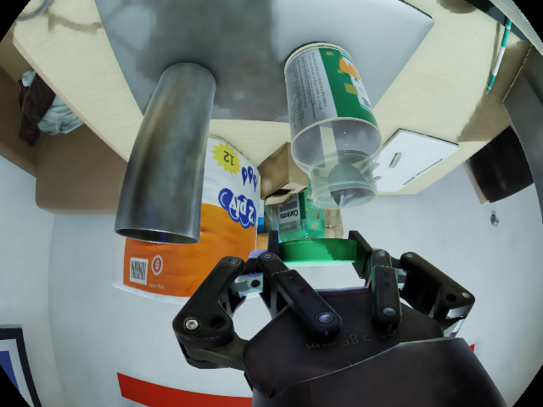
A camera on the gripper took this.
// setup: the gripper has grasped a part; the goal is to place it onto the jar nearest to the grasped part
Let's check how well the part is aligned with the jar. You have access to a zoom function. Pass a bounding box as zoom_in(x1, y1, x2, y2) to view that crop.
zoom_in(170, 80, 420, 330)
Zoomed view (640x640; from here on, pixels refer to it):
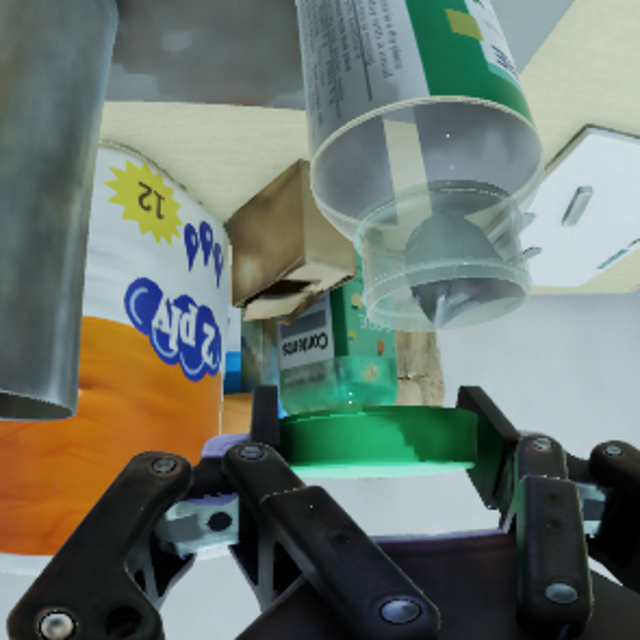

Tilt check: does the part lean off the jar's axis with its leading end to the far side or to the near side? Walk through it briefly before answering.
If it were straight, the part would be seen about 84° from end-on
It's seen about 82° from end-on
Its rear end leans 84 - 82 = 2° to the near side, so its leading end points to the far side
=> far side

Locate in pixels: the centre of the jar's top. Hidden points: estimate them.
[448, 307]

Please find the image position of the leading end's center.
[374, 424]

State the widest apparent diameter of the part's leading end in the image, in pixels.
206 px

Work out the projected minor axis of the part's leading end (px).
31 px

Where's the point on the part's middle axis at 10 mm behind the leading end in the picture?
[375, 458]

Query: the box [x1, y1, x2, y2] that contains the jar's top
[366, 276, 530, 331]

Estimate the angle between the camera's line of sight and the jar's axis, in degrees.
72 degrees

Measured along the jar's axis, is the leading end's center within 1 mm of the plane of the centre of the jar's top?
no

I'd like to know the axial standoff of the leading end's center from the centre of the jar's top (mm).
34.4 mm

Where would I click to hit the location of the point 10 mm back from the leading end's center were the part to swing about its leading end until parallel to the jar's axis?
[376, 458]

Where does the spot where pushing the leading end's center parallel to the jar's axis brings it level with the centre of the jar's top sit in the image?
[366, 310]

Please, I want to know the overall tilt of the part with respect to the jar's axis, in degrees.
3 degrees
